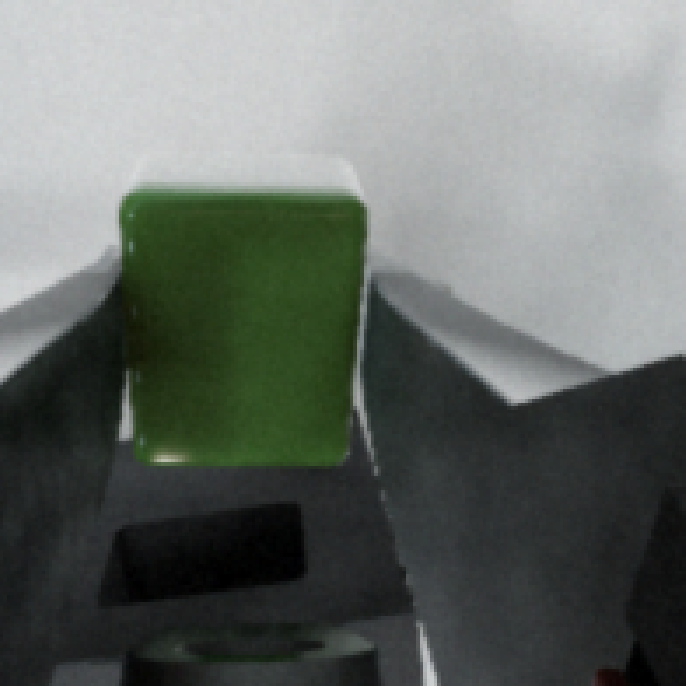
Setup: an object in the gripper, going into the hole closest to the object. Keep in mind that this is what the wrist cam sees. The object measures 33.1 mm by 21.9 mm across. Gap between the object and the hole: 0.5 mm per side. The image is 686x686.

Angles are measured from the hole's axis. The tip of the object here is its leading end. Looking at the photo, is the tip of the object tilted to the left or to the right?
To the left.
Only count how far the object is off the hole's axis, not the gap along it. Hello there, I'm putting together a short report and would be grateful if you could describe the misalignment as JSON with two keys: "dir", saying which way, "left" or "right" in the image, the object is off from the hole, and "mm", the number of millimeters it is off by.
{"dir": "right", "mm": 9.5}
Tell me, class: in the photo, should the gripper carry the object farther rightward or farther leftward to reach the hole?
It should carry it farther leftward.
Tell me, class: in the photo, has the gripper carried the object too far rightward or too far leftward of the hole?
It has carried it too far rightward.
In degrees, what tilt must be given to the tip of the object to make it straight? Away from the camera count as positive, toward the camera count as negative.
-10°
